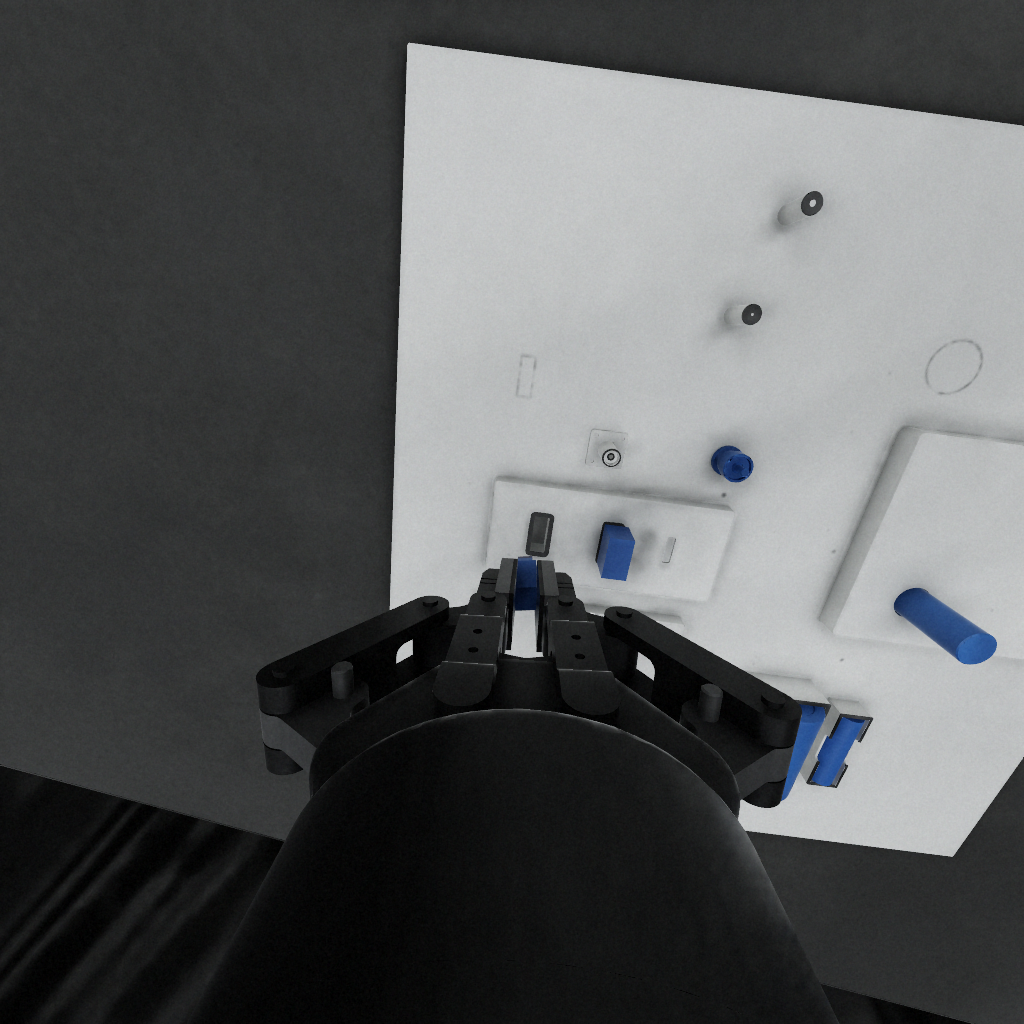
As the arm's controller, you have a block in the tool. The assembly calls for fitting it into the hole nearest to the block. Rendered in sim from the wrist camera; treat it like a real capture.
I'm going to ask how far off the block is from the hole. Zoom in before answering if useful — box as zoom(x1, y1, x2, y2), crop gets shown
zoom(440, 480, 620, 660)
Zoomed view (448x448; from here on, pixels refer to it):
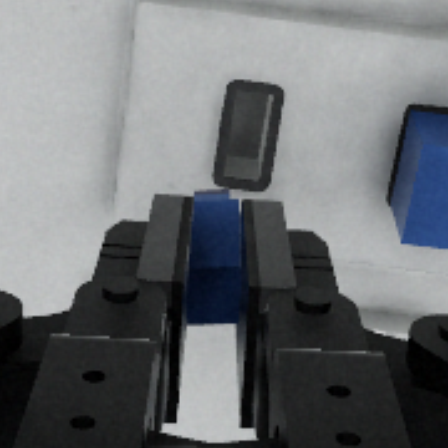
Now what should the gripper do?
Swing the block's rear end 9 degrees to the far side, pivoting on its leading end. Turn it 11 degrees clockwise, as seen from its rear end. Move the block 0.0064 m right and 0.0074 m to the near side. Then push it straight in.
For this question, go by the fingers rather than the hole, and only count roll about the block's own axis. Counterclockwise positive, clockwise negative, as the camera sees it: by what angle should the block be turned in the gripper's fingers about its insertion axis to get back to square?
-6°
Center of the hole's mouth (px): x=248, y=136
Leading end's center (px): x=214, y=237
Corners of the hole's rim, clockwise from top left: x=236, y=89, x=274, y=94, x=259, y=182, x=222, y=177
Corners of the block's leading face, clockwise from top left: x=193, y=190, x=230, y=189, x=234, y=282, x=199, y=284
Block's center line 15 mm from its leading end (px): x=213, y=268
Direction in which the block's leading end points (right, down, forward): [0.03, -0.22, 0.98]
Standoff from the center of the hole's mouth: 0.0274 m
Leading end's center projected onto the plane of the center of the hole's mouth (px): x=216, y=170
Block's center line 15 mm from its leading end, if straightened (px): x=213, y=280
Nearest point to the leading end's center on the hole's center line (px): x=250, y=200
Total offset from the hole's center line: 0.0098 m
